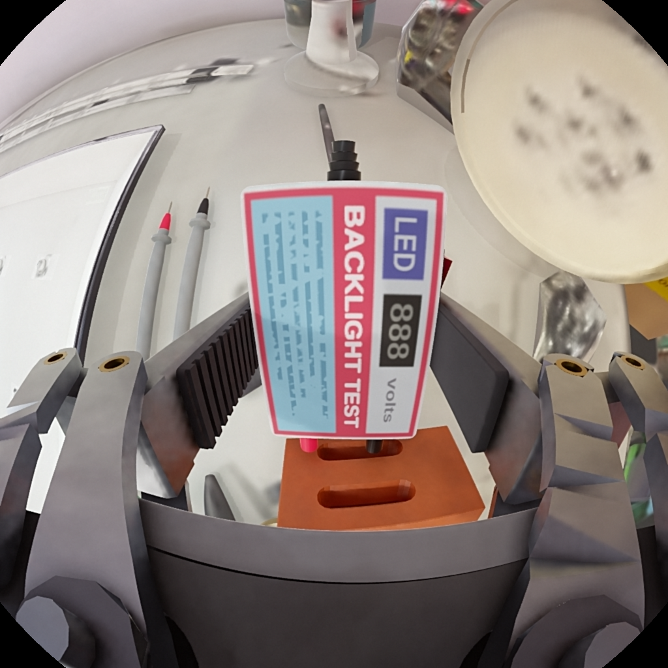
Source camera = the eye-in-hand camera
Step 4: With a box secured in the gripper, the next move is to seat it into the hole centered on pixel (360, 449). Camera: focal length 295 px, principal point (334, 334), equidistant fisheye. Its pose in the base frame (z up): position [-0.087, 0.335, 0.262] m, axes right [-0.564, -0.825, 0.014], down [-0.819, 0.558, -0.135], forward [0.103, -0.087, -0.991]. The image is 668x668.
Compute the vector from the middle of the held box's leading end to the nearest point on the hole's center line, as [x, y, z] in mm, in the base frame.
[-3.8, -8.3, -1.7]
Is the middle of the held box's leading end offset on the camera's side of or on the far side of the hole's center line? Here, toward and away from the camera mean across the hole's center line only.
camera's side
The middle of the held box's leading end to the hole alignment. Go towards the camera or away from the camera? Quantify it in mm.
2.7 mm away
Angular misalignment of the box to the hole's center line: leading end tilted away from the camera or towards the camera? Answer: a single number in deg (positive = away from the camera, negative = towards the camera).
1
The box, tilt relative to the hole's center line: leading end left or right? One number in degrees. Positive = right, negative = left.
-1
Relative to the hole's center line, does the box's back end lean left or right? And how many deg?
1 deg right
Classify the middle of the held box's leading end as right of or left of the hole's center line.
left
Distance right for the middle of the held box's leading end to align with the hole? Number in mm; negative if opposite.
8.9
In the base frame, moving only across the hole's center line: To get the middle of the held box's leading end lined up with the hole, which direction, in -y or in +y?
-y
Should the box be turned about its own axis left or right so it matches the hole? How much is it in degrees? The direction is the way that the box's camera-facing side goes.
5 deg right
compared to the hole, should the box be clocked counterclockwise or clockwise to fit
counterclockwise
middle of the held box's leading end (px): (341, 447)
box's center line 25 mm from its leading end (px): (341, 406)
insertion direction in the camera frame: [0.04, 0.90, 0.43]
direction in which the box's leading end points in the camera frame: [0.01, 0.90, 0.44]
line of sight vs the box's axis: 42 deg
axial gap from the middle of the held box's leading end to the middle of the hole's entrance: 4.9 mm
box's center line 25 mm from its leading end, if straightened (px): (340, 406)
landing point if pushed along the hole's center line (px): (341, 453)
